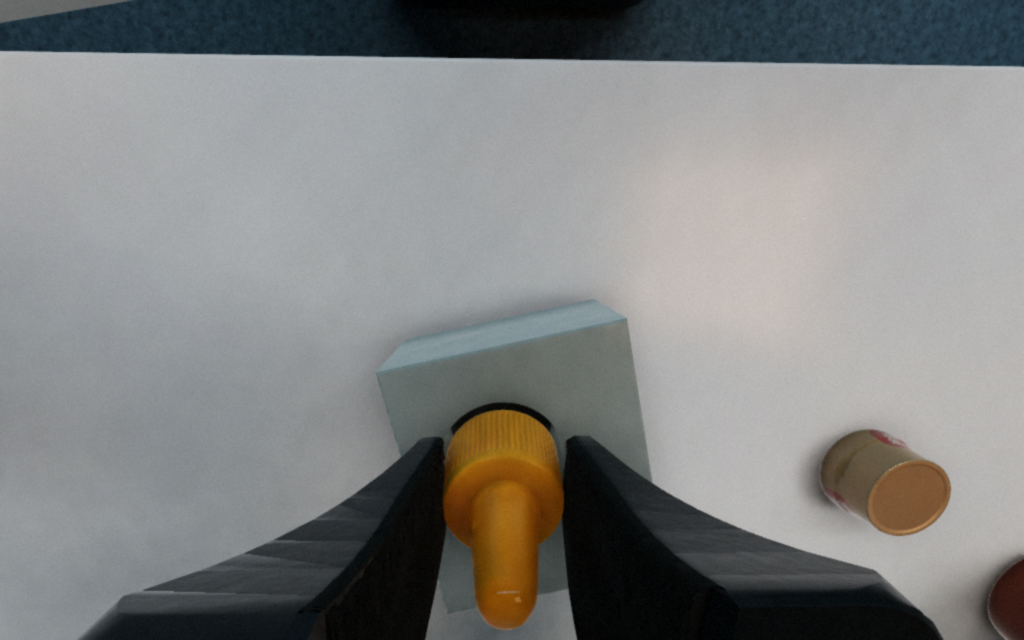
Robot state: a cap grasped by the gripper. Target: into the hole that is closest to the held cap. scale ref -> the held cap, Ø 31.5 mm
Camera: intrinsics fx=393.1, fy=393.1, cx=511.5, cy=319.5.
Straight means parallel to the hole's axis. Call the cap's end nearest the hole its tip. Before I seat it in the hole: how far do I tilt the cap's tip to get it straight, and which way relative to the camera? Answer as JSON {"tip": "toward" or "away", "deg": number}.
{"tip": "away", "deg": 5}

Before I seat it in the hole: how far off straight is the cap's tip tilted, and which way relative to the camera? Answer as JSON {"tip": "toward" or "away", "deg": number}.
{"tip": "toward", "deg": 5}

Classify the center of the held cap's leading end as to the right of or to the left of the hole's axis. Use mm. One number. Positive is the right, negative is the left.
0

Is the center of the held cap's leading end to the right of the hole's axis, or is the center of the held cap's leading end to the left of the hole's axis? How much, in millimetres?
0 mm

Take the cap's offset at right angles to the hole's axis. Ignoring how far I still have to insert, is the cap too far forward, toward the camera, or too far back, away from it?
It's too far forward.

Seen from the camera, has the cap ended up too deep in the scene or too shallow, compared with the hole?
Too shallow
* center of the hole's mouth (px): [502, 461]
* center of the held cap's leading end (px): [502, 457]
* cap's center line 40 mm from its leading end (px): [505, 587]
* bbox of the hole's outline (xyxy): [439, 402, 564, 516]
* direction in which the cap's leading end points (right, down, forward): [-0.04, -0.28, 0.96]
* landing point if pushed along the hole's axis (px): [501, 450]
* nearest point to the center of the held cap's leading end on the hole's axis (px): [502, 469]
